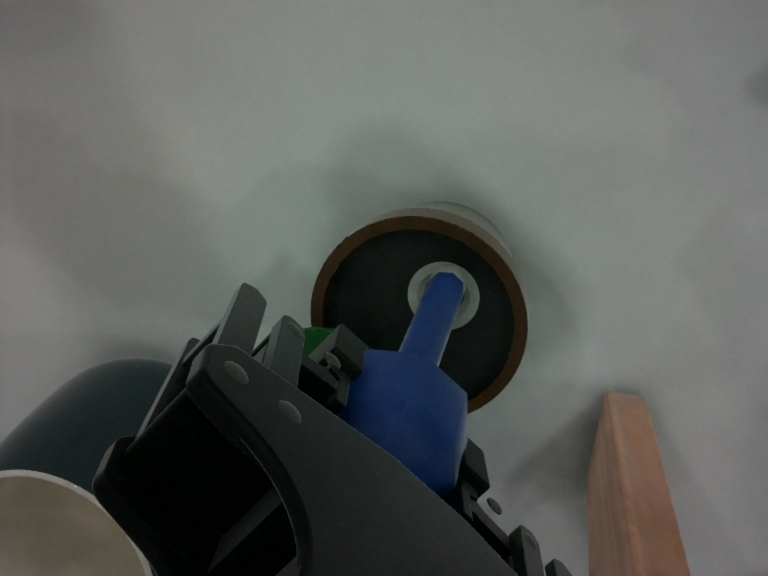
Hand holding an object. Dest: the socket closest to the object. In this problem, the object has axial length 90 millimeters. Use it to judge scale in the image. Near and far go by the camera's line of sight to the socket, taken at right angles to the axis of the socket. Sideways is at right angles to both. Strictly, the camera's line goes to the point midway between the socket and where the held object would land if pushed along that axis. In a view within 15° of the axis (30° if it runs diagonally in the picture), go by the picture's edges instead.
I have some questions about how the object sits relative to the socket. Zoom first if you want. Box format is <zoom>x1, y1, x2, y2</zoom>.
<zoom>390, 180, 550, 340</zoom>
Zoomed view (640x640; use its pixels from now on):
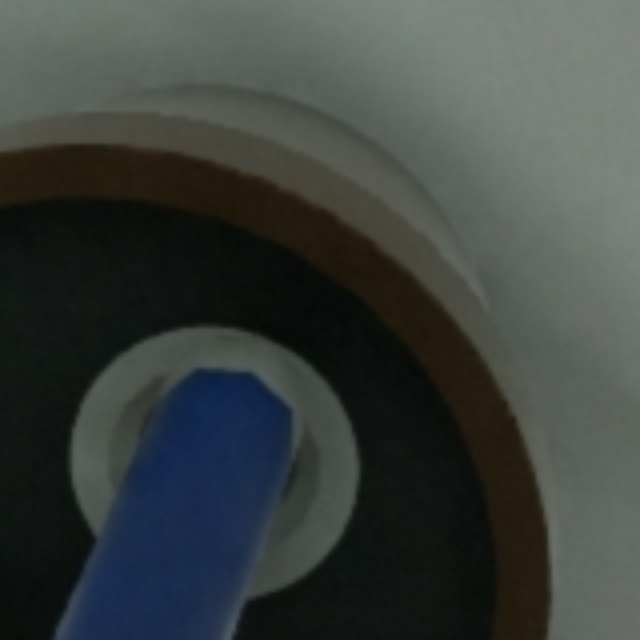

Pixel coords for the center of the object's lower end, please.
(242, 385)

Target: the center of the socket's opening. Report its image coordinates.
(213, 465)

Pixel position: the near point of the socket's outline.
(250, 379)

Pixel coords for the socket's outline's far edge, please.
(175, 550)

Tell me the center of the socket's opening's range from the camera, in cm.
25.0 cm

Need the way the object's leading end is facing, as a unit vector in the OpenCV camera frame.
[0.25, -0.48, 0.84]

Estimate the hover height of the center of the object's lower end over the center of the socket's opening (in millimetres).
1.3 mm

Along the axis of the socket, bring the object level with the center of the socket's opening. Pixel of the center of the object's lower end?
(245, 380)

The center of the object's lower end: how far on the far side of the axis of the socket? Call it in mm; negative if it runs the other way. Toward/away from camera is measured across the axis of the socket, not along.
-7.3

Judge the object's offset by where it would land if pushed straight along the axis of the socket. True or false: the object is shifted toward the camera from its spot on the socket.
True

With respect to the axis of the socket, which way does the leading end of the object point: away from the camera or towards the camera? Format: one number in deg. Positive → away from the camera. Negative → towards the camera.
-11

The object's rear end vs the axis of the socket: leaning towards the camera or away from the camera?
away
